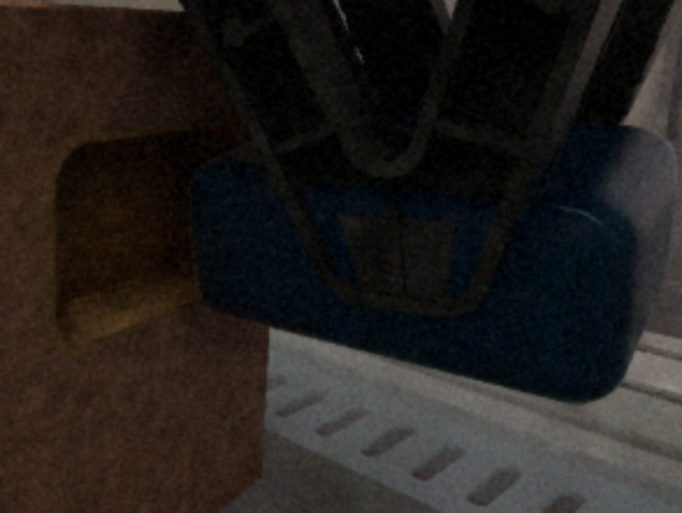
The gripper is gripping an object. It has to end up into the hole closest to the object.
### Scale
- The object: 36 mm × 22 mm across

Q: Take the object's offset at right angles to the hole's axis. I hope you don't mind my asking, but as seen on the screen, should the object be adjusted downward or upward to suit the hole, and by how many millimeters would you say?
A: Downward, 5.4 mm
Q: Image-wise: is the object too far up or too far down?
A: Too far up
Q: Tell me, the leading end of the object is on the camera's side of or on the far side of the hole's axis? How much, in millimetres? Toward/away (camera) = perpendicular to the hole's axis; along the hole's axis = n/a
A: far side, 17.3 mm
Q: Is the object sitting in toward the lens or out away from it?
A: out
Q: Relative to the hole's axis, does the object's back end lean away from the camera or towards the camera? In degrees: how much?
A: towards, 1°
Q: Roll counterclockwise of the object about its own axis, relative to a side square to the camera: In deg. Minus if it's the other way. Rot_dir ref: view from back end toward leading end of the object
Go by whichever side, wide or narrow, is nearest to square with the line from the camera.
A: 22
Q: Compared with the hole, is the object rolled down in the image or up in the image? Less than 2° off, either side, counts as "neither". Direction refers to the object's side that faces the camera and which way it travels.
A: down
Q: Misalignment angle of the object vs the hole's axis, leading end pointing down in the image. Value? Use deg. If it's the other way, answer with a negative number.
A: 1
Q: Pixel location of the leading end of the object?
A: (248, 203)
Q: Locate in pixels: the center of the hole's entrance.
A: (159, 225)
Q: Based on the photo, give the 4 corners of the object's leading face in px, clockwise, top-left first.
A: (176, 173), (299, 115), (304, 227), (189, 306)
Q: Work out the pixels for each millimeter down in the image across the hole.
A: 7.5
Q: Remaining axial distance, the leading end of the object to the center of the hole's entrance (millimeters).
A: 2.7 mm
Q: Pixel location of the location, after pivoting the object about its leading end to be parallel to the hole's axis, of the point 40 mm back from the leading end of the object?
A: (550, 253)
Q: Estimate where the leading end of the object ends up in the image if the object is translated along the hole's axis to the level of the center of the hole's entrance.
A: (233, 201)
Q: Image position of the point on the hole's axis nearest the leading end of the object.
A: (175, 229)
